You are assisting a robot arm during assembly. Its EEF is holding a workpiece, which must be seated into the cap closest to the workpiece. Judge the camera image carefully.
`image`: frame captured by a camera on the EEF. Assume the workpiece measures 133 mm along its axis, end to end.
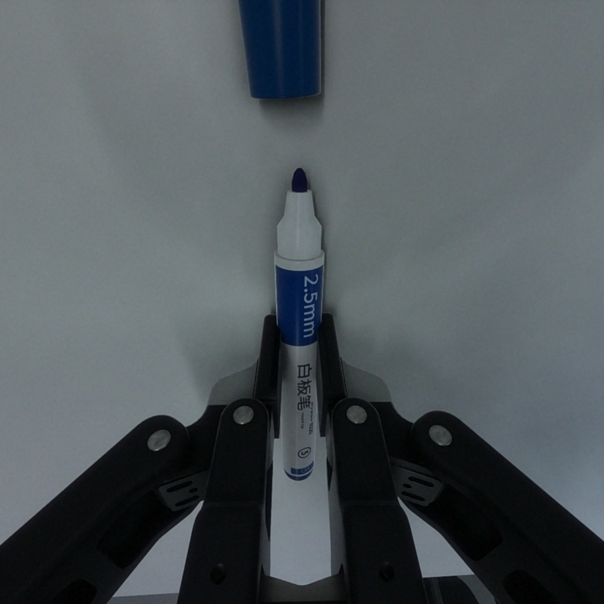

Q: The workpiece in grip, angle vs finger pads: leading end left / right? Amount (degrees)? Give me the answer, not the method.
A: 0°
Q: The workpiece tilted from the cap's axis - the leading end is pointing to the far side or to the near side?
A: far side
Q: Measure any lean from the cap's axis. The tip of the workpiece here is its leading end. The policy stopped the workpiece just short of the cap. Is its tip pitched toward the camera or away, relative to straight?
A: Its tip is pitched away from the camera.
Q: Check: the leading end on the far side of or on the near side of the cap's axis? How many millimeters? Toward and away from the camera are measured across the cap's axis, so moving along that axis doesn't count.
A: Unclear from this view: somewhere between 1 mm to the far side and 12 mm to the far side. I'd look again from closer, or from another side.
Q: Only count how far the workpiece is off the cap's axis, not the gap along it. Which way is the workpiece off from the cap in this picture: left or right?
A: right
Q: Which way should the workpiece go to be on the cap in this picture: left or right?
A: left
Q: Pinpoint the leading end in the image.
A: (299, 167)
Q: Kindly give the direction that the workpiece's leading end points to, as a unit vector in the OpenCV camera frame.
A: [0.01, -0.88, -0.48]
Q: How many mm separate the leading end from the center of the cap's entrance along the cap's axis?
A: 17 mm
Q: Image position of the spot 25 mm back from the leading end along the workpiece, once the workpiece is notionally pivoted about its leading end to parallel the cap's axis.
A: (303, 249)
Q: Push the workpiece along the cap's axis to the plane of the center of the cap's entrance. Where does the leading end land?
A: (296, 93)
